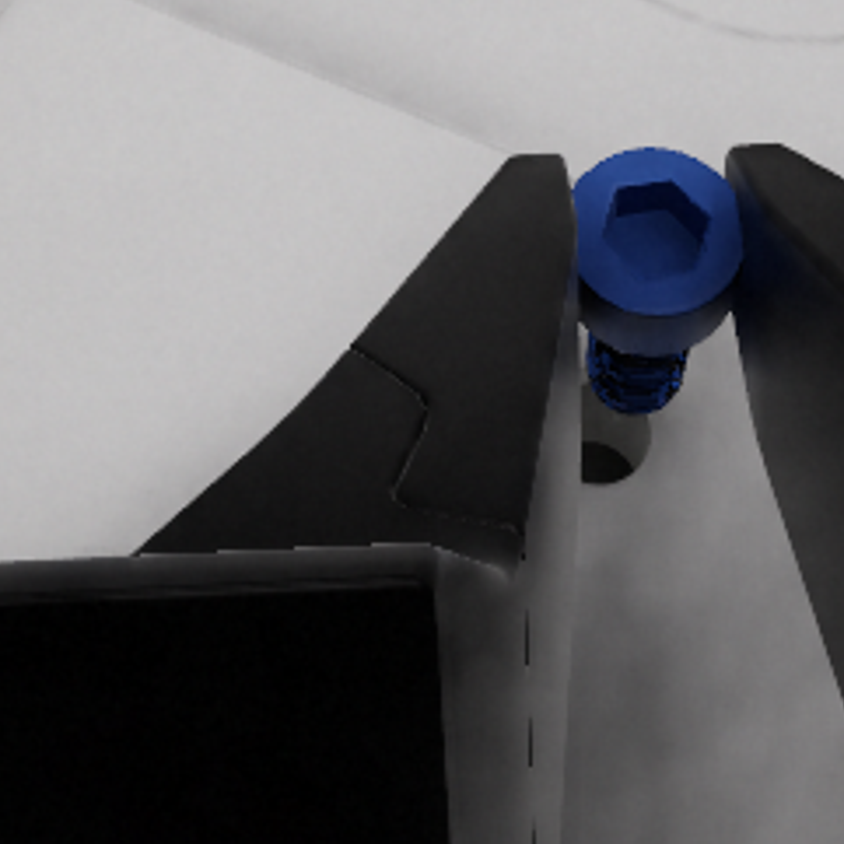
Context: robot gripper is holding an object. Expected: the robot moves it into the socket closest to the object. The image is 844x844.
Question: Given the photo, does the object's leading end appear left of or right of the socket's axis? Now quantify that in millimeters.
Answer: right, 2.3 mm
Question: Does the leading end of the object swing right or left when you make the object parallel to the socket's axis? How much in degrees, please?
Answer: 0°
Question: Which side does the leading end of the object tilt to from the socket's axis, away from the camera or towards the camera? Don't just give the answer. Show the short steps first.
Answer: Leading end at (634,367)
20 mm back along its center line: (647,275)
If it were straight, that would be at (651,257)
The difference has a component of 17.8 px towards the camera
At about 11.98 px/mm, that's 17.8 / 11.98 = 1.5 mm
Its tail end leans asin(1.5 / 20) = 4° that way, so its leading end points away from the camera
Answer: away
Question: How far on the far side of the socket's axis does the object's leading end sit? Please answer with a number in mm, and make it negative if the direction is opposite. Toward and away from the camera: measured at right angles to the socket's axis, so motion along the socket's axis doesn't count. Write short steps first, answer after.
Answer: Leading end at (634,367), socket at (597,432)
Gap along the axis ≈ 5.5 mm
Pushed straight in, it lands at (630,393)
Its miss has a component of 44.0 px away from the camera
Scale that way ≈ 10.87 px/mm
Offset = 44.0 / 10.87 = 4.0 mm
Answer: 4.0
